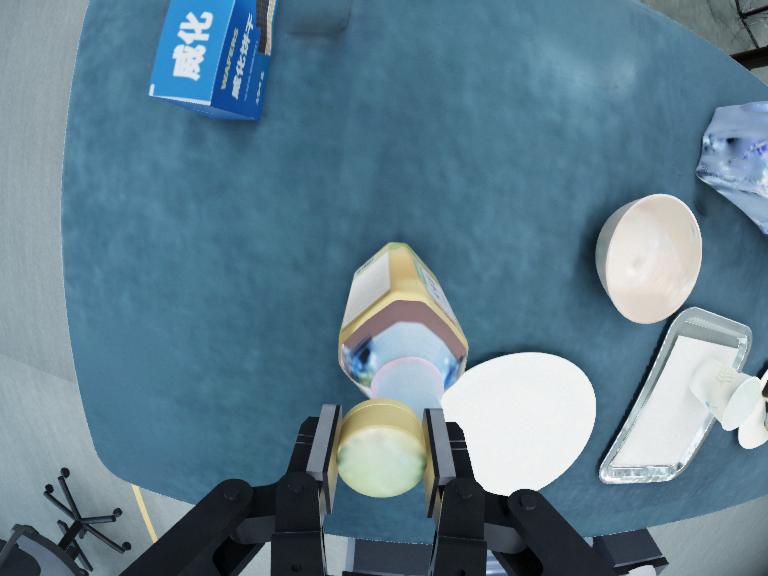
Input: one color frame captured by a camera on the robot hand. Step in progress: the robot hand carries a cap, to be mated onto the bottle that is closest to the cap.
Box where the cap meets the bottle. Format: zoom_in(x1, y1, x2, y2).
zoom_in(280, 330, 500, 550)
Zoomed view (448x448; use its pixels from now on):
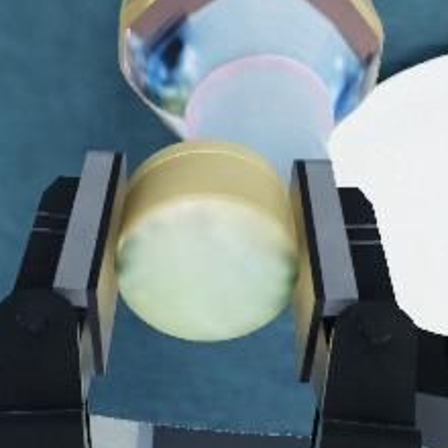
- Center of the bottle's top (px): (265, 172)
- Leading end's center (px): (206, 211)
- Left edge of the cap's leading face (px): (123, 213)
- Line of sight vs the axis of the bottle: 35°
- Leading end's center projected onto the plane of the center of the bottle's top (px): (207, 172)
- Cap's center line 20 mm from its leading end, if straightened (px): (205, 282)

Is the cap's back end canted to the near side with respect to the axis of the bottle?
Yes

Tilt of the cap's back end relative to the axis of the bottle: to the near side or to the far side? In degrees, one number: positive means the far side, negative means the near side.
-7
